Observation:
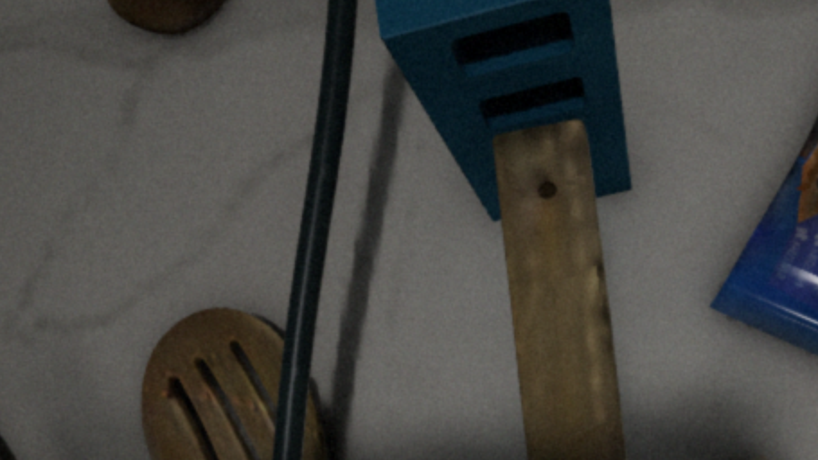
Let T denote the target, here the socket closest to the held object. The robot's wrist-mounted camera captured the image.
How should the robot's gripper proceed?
Swing the held object's rear end 4° to the right, pivoting on its leading end. Shift the held object 6 mm away from the viewer. Then slide it straight in.
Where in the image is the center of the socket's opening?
[533, 104]
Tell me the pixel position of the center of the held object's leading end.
[539, 133]
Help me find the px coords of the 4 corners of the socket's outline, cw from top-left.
[475, 102], [581, 75], [587, 106], [489, 130]
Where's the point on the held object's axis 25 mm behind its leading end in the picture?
[549, 221]
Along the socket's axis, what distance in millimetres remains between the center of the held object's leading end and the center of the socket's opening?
13 mm
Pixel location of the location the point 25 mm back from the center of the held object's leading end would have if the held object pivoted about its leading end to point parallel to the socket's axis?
[556, 221]
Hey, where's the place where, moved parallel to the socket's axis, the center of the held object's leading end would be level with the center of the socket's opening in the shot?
[531, 91]
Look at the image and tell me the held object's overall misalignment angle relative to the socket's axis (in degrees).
4
